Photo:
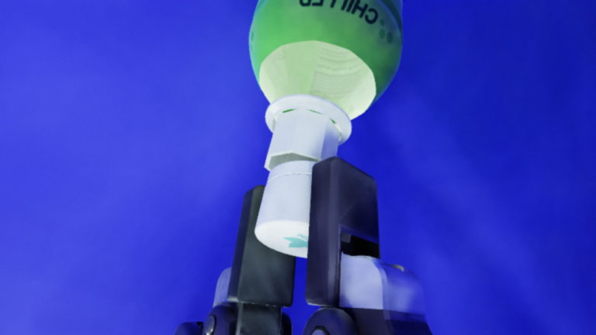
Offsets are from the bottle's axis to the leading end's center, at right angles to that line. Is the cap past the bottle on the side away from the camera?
Yes
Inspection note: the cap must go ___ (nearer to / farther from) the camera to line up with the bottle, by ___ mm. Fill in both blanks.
Nearer to, 1 mm
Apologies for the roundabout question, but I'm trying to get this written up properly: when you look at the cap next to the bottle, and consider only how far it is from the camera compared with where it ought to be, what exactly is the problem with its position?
It's too far from the camera
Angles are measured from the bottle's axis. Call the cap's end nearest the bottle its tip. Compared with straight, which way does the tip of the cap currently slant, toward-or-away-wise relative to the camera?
Away from the camera
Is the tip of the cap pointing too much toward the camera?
No
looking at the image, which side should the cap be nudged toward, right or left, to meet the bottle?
left
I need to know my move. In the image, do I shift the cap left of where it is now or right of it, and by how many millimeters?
Left of it, 6 mm
